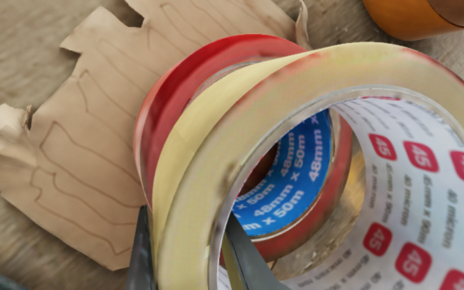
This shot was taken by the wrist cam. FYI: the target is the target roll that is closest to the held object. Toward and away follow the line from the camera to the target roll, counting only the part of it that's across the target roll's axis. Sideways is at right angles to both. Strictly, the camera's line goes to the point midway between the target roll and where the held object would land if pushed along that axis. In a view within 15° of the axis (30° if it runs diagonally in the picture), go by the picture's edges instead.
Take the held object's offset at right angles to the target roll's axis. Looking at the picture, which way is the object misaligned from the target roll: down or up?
Down
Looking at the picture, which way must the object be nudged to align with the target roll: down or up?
Up
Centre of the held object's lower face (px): (285, 190)
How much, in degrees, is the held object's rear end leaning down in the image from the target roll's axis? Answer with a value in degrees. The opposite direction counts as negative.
+5
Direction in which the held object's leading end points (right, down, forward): [-0.28, -0.11, 0.95]
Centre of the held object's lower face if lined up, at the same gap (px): (279, 158)
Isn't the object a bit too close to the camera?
No
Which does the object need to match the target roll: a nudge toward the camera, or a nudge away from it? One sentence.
It needs a nudge toward the camera.
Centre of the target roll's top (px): (261, 152)
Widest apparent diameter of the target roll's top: 236 px
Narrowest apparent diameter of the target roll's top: 210 px
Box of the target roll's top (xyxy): [139, 33, 354, 267]
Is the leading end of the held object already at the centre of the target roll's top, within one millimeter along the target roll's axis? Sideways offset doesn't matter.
No
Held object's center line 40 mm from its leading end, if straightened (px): (363, 231)
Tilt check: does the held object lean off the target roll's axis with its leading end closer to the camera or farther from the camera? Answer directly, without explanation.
Farther
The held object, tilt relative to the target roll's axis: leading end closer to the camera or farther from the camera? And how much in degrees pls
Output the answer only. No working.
Farther, 3°
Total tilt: 6°
